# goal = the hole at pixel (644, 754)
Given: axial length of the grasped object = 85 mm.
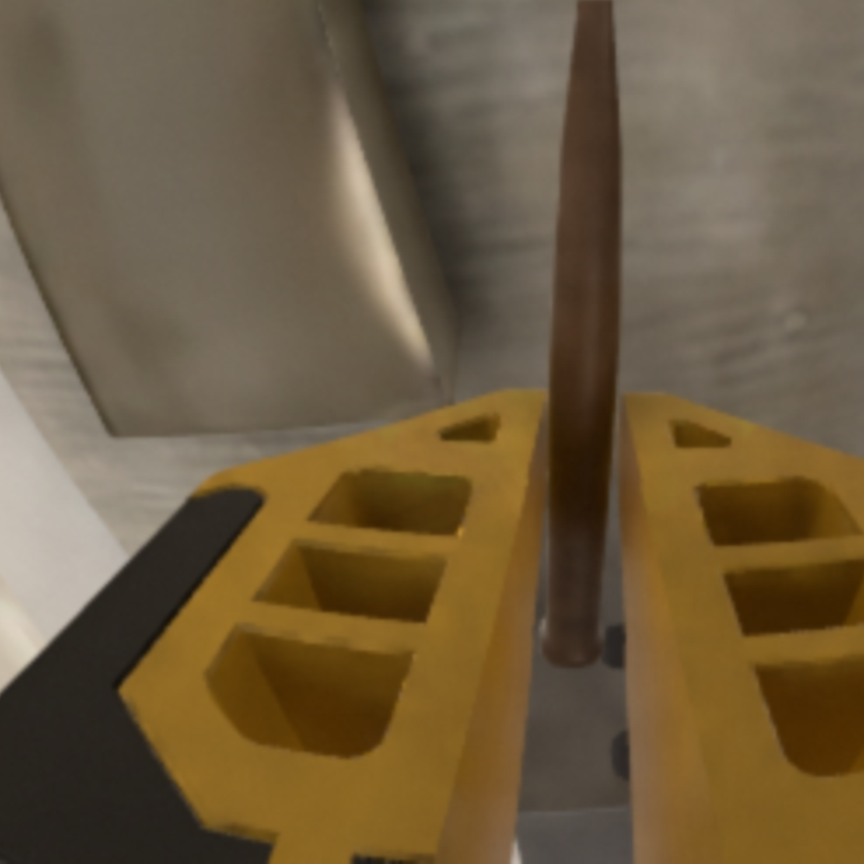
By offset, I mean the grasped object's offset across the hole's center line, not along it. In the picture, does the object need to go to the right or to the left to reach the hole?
It needs to go to the right.
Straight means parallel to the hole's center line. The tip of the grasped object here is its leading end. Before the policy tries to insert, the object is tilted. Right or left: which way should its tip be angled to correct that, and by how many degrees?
Right, 4 degrees
